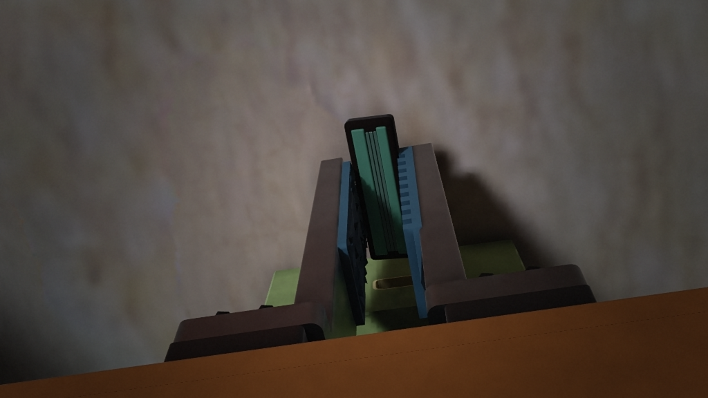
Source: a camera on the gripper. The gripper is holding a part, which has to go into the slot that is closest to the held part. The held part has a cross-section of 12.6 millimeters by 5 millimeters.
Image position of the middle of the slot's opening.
(400, 281)
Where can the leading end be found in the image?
(394, 256)
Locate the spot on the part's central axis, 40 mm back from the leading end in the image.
(368, 117)
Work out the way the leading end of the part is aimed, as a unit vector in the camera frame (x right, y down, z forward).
[0.18, 0.90, 0.39]
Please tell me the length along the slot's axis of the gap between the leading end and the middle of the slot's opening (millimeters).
7.0 mm
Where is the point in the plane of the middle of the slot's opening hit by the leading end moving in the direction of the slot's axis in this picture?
(397, 279)
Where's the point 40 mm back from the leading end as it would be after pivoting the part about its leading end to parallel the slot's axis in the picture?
(372, 114)
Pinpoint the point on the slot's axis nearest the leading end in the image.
(396, 258)
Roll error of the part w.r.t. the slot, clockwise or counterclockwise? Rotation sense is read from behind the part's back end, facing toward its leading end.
clockwise
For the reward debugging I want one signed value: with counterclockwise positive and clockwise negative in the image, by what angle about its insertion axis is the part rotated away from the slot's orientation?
-11°
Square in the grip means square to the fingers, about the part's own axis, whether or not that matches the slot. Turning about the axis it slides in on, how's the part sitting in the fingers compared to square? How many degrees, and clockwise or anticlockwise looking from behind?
10 degrees clockwise
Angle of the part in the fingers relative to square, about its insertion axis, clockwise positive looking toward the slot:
+10°
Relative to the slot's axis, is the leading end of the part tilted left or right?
right
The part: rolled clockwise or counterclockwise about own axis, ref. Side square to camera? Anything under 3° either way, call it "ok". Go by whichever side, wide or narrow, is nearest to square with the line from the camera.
clockwise
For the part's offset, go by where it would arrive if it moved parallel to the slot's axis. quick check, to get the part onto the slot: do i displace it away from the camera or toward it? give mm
toward the camera, 1.8 mm
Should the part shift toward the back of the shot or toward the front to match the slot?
Toward the front
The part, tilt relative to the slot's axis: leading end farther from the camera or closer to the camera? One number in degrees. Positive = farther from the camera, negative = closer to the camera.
+4
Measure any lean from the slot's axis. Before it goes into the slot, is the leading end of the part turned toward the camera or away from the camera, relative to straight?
away
